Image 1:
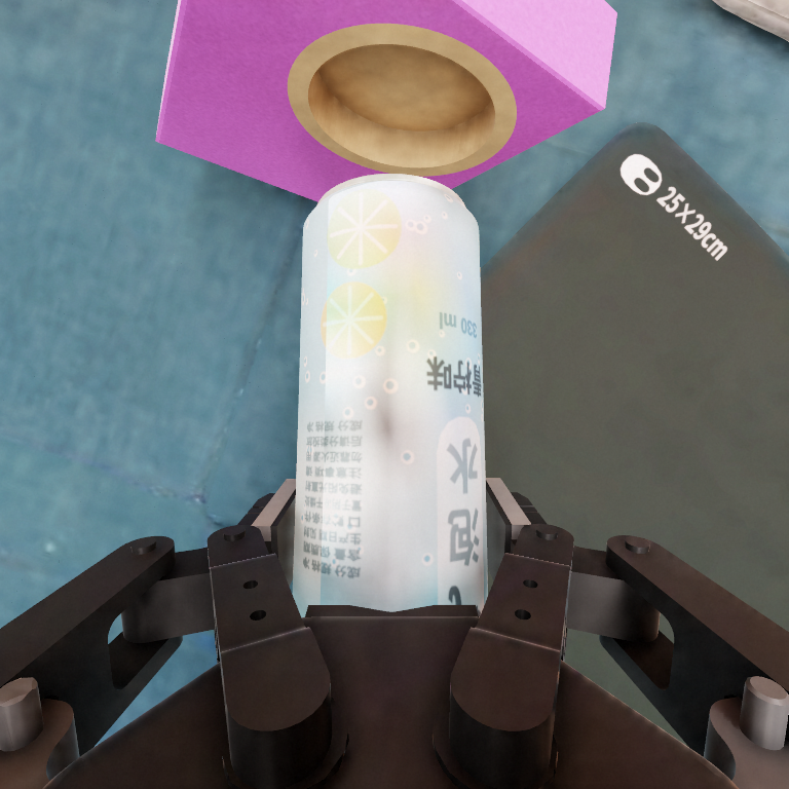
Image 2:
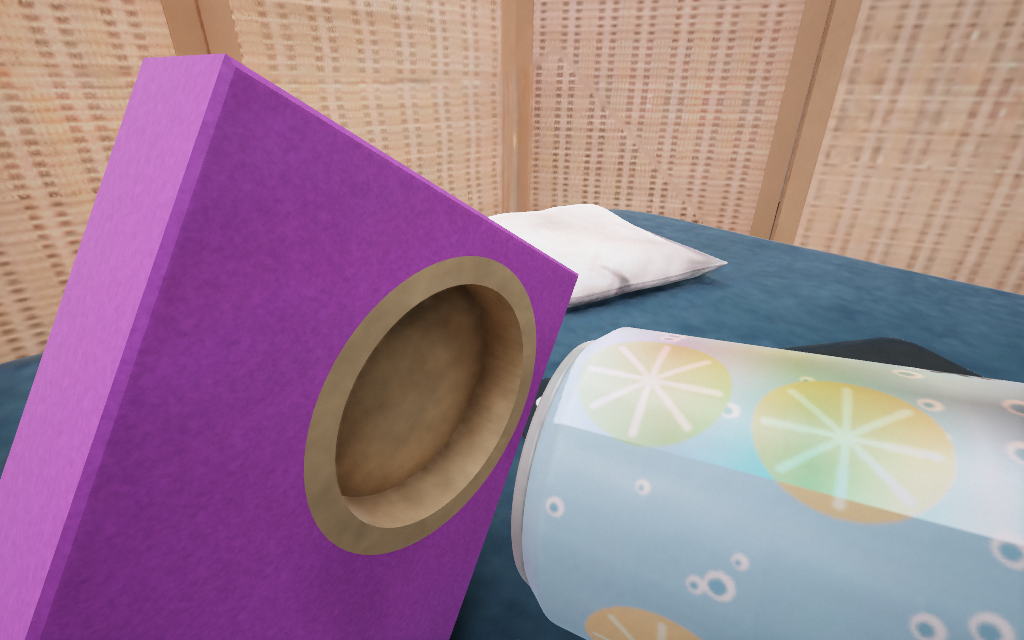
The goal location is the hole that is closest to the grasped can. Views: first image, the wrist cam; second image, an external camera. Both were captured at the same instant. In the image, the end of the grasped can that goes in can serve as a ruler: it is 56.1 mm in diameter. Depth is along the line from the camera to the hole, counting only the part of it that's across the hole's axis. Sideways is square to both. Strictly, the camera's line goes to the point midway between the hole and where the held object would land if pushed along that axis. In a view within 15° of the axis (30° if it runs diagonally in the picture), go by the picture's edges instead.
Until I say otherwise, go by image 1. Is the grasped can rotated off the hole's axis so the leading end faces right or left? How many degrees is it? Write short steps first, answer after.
Leading end at [390, 217]
50 mm back along its center line: [389, 370]
If it were straight, that would be at [369, 370]
The difference has a component of 18.9 px right
At about 3.18 px/mm, that's 18.9 / 3.18 = 5.9 mm
Its back end leans asin(5.9 / 50) = 7° that way, so its leading end points left
So: Left, 7°
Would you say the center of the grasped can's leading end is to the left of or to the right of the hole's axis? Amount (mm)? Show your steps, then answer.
Leading end at [390, 217], hole at [401, 118]
Gap along the axis ≈ 34.4 mm
Pushed straight in, it lands at [405, 113]
Its miss has a component of 3.4 px right
Scale that way ≈ 3.06 px/mm
Offset = 3.4 / 3.06 = 1.1 mm
So: Right, 1.1 mm
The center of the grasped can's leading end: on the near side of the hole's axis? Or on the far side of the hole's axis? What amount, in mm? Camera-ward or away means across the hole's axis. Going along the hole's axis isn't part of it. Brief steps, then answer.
Image 1: leading end at [390, 217], hole at [401, 118]
Image 2: leading end at [571, 457], hole at [447, 406]
Let g be the gap along the axis, d the offset away from image 1's camera, and s the offset to the right in image 1
s ≈ 1.1 mm
In image 1 it looks 27.6 mm out along the axis: 0.85 g + 0.53 d = 27.6
In image 2 it looks -2.9 mm across the axis (down is positive): 0.72 d - 0.7 s = -2.9
Solving: g = 34.3 mm, d = -3.0 mm
So: Near side, 3.0 mm
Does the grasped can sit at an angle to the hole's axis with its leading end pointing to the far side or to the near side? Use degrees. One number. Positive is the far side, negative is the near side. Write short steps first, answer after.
If it were straight, the grasped can would be seen about 68° from end-on
It's seen about 62° from end-on
Its back end leans 68 - 62 = 6° to the near side, so its leading end points to the far side
So: 6
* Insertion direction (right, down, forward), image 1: [0.13, -0.99, 0.02]
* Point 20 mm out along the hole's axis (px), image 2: [511, 441]
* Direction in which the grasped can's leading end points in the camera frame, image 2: [-0.85, -0.14, 0.50]
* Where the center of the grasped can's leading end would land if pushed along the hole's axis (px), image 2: [450, 394]
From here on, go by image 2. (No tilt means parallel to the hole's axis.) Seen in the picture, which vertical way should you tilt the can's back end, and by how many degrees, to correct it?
Down, 9°
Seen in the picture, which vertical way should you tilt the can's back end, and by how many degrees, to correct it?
Down, 9°
